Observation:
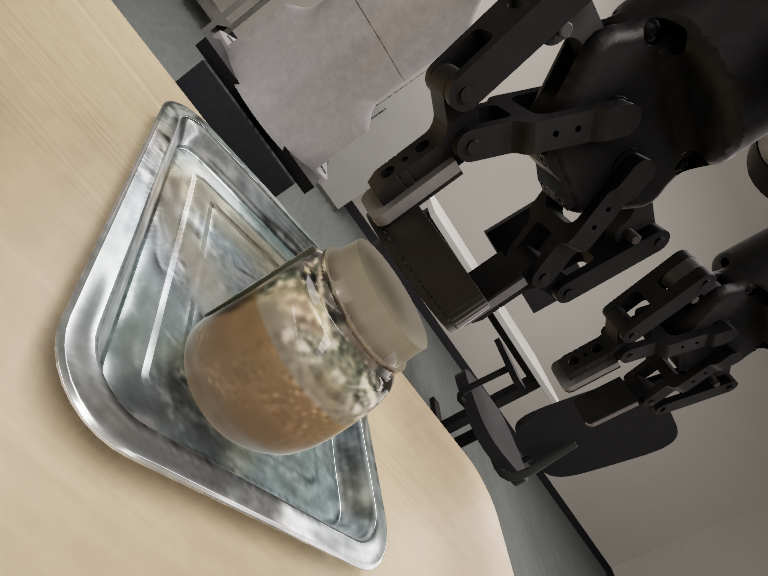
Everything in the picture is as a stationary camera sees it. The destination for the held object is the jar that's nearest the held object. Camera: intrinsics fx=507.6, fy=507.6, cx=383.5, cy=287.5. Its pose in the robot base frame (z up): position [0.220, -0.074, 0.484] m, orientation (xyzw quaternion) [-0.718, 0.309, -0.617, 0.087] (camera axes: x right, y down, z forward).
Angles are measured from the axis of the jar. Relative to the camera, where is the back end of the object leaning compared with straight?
Away from the camera
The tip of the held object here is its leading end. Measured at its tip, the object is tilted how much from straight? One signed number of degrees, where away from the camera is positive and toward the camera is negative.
-5°
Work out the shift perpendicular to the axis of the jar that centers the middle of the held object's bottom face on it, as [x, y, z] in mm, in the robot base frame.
[-5.2, -2.1, 0.0]
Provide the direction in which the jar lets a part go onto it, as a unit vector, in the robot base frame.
[0.00, 0.00, -1.00]
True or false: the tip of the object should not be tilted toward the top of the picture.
False
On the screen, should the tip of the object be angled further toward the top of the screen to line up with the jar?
Yes
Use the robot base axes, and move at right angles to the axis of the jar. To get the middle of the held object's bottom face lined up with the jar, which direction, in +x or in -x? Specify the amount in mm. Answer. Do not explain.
5.2 mm -x
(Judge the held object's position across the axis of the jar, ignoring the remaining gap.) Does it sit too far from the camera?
Yes.
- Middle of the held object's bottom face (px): [409, 273]
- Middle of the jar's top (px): [393, 292]
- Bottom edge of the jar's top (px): [427, 348]
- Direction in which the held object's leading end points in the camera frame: [-0.80, 0.58, 0.13]
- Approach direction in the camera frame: [-0.83, 0.51, 0.22]
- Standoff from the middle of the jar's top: 9.6 mm
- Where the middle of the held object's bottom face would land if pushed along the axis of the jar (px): [391, 284]
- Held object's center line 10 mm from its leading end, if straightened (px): [429, 261]
